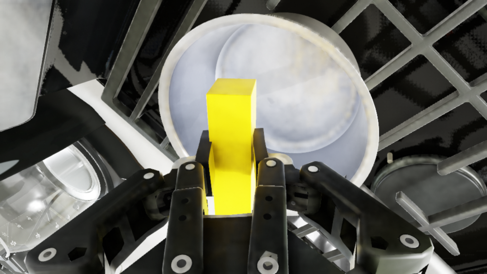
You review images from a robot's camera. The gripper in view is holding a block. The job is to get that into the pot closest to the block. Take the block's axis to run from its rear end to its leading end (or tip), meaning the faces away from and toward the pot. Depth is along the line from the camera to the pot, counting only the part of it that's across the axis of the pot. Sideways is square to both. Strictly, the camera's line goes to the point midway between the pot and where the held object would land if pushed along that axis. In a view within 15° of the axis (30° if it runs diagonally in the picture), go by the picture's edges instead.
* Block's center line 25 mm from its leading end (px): (231, 159)
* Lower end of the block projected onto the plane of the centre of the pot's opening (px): (246, 128)
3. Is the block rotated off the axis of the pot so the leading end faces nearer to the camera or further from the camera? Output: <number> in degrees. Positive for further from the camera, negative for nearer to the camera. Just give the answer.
13
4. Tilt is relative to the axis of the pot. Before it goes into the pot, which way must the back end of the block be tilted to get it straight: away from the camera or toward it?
The back end must be tilted 13° away from the camera.
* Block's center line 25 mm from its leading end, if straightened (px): (221, 161)
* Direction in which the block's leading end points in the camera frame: [0.13, -0.46, 0.88]
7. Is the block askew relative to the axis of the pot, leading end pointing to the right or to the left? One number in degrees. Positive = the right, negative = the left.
-9
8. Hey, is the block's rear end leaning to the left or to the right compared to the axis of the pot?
Right
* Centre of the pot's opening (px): (255, 133)
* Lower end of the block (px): (238, 139)
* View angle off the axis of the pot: 39°
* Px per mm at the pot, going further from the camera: 1.1
